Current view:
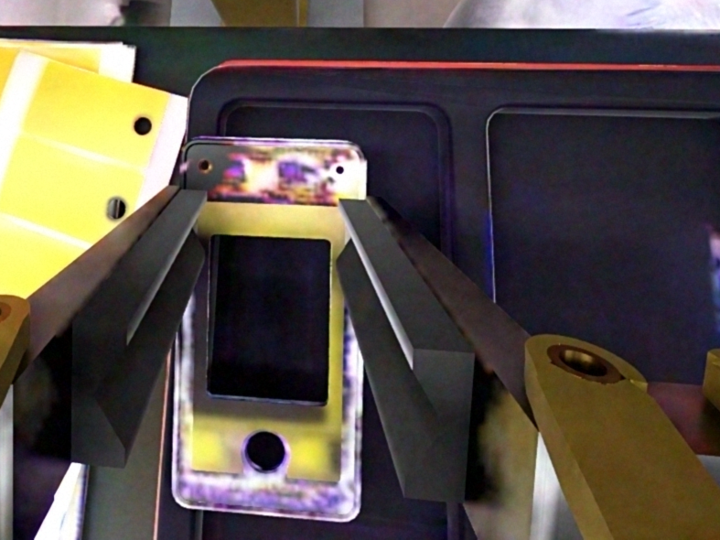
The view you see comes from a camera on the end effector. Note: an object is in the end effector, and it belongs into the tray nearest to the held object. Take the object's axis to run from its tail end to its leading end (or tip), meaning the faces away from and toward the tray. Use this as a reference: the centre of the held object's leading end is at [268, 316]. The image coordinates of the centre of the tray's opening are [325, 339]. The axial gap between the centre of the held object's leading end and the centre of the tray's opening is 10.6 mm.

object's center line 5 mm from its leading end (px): [268, 324]
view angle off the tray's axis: 18°
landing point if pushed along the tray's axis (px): [271, 306]
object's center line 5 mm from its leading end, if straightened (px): [267, 321]
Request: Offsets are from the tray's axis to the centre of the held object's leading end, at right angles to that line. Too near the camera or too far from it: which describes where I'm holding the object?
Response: Too near the camera.
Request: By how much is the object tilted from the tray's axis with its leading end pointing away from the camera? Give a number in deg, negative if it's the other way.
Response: -9
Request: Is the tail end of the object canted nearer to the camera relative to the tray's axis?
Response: no
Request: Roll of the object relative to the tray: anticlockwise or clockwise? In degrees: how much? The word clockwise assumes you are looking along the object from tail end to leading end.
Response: anticlockwise, 1°
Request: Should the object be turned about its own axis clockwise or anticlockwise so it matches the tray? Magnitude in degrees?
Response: clockwise, 1°
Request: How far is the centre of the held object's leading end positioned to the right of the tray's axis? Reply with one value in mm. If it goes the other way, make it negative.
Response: -17.4
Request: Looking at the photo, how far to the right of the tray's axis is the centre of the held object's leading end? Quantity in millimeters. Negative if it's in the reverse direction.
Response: -17.4
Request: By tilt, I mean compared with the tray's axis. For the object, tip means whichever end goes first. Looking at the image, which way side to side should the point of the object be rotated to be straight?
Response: Right
